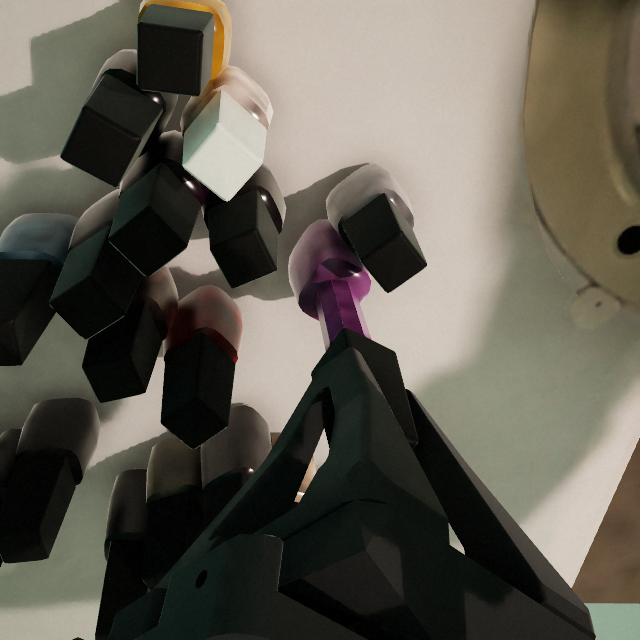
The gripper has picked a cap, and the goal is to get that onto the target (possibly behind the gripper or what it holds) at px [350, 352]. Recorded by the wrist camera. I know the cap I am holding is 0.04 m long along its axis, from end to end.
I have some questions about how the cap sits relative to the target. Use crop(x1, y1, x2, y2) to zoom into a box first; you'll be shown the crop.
crop(290, 300, 430, 440)
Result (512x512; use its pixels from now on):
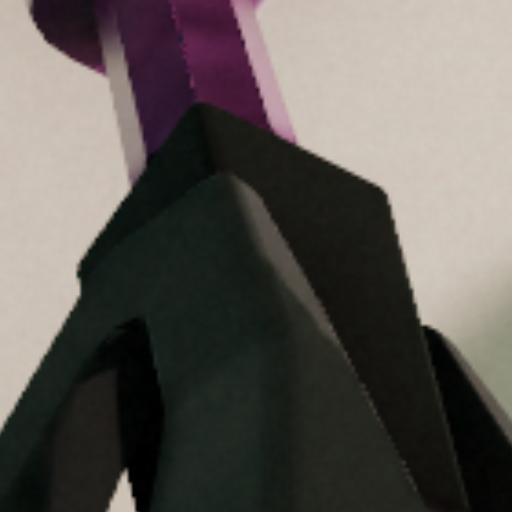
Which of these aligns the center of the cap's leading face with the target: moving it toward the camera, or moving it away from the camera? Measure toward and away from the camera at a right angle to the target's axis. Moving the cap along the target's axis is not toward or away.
Away
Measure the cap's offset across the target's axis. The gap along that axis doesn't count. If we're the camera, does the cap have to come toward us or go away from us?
away from us
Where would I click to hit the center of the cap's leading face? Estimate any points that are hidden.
(231, 234)
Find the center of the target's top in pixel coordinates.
(220, 191)
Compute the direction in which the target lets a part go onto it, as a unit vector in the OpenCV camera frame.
[-0.10, -0.50, 0.86]
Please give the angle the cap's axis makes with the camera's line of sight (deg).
35 deg
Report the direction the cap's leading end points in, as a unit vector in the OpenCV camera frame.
[-0.10, -0.50, 0.86]
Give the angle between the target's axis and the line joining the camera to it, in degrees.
34 deg
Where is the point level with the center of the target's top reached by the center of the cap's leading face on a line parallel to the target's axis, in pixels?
(216, 177)
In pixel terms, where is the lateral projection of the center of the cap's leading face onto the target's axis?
(235, 248)
